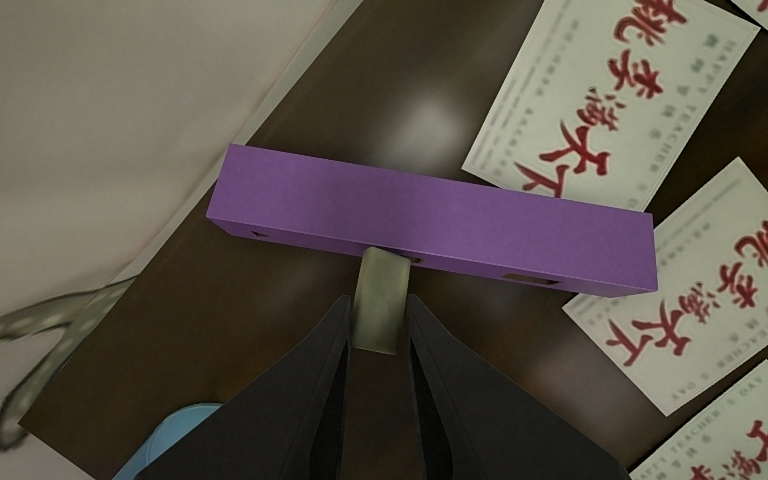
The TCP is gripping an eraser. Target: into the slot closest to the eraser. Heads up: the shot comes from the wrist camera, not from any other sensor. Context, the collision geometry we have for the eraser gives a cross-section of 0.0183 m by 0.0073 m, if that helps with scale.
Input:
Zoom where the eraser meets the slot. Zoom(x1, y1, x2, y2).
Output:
zoom(300, 210, 480, 390)
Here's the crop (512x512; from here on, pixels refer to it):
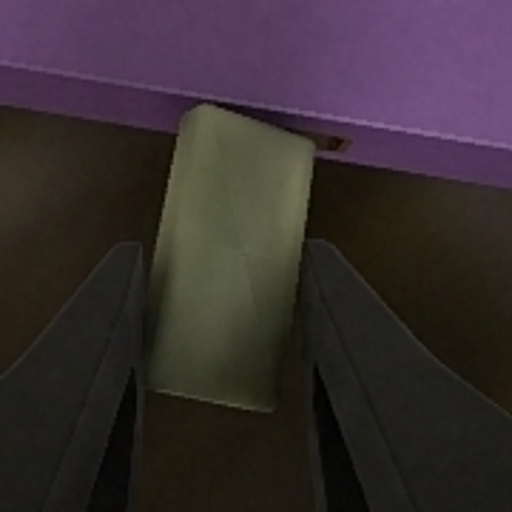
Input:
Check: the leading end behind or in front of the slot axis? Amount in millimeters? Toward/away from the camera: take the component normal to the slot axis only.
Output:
In front, 9.1 mm
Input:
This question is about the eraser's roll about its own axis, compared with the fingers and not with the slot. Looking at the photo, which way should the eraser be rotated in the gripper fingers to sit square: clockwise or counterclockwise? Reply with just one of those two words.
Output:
counterclockwise
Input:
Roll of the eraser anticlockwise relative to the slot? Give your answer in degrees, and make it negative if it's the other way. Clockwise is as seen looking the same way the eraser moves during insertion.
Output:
-24
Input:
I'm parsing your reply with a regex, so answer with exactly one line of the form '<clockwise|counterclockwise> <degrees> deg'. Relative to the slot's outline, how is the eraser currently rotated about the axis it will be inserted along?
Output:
clockwise 24 deg
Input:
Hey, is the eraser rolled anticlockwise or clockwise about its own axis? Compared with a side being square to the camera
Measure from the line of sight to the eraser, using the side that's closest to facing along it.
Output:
Clockwise
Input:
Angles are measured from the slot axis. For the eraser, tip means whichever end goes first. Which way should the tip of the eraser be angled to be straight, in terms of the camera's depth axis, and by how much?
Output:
Toward the camera, 6°
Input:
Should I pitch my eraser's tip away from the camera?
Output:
No.
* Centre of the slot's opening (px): (272, 134)
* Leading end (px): (250, 125)
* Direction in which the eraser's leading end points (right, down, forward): [0.16, -0.91, 0.37]
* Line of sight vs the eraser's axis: 70°
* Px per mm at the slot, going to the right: 6.8
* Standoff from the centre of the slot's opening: 1.4 mm
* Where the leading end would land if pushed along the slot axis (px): (252, 115)
